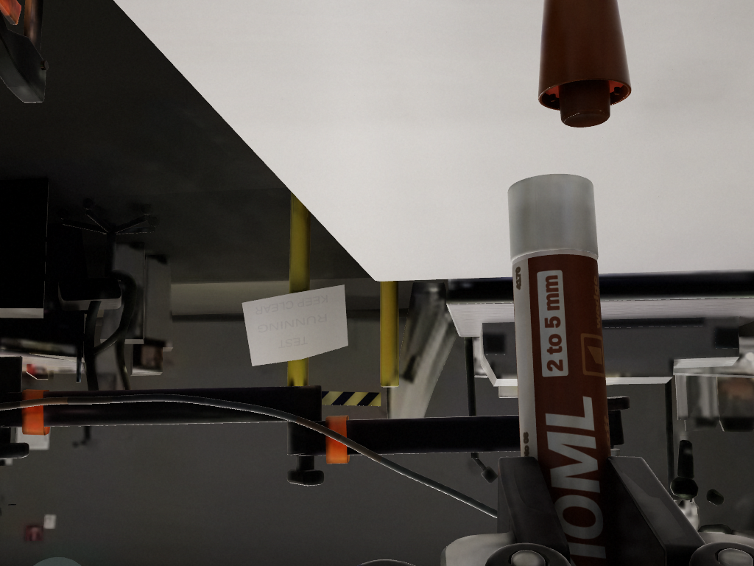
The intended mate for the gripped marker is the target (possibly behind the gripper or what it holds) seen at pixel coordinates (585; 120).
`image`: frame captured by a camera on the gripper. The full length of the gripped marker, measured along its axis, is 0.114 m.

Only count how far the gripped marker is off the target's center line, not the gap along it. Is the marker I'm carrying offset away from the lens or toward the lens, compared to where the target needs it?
It's offset away from the lens.

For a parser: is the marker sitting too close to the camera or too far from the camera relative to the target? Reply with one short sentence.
It is too far from the camera.

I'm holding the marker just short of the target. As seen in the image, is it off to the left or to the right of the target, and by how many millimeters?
To the left, 8 mm

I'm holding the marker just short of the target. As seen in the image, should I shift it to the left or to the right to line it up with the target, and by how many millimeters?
To the right, 8 mm

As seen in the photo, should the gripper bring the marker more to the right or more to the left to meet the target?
It should bring it more to the right.

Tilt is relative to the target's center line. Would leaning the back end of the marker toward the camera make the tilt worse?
Yes

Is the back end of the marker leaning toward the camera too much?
Yes
